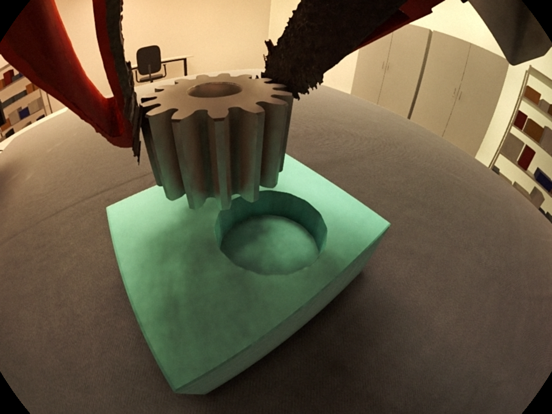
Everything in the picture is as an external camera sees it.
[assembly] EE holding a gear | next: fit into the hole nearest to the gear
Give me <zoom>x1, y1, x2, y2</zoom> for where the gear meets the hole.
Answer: <zoom>70, 10, 380, 320</zoom>
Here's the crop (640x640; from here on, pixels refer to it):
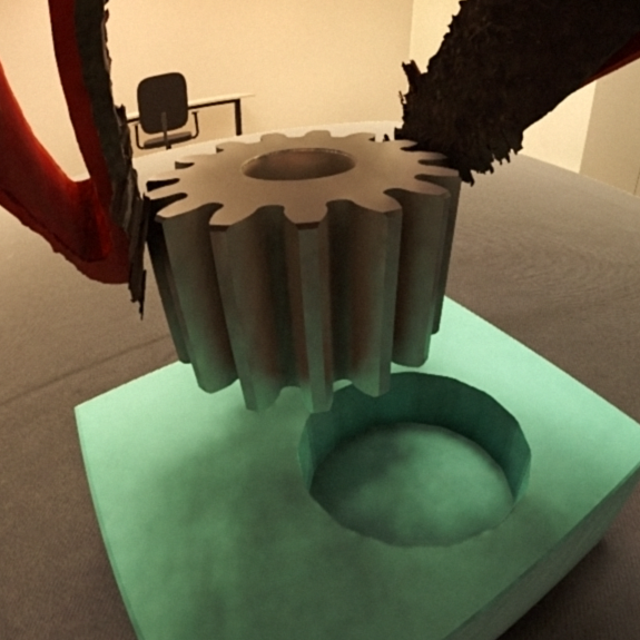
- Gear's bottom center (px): (306, 318)
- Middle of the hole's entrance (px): (415, 444)
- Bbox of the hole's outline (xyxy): [297, 372, 530, 546]
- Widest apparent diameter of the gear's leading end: 259 px
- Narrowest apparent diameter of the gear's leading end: 157 px
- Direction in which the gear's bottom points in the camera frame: [-0.10, 0.69, 0.72]
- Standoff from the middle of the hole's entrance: 22.8 mm
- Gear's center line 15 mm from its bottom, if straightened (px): (300, 230)
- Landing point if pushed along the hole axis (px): (317, 420)
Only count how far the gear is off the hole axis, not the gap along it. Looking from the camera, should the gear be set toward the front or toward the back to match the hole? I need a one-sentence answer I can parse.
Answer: It should be set toward the front.
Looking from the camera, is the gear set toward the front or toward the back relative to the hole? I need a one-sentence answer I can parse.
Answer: It is set toward the back.
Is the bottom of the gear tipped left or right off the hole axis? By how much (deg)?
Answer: 1.0° left
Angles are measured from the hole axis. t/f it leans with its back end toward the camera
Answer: true
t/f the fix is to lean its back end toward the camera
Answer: false
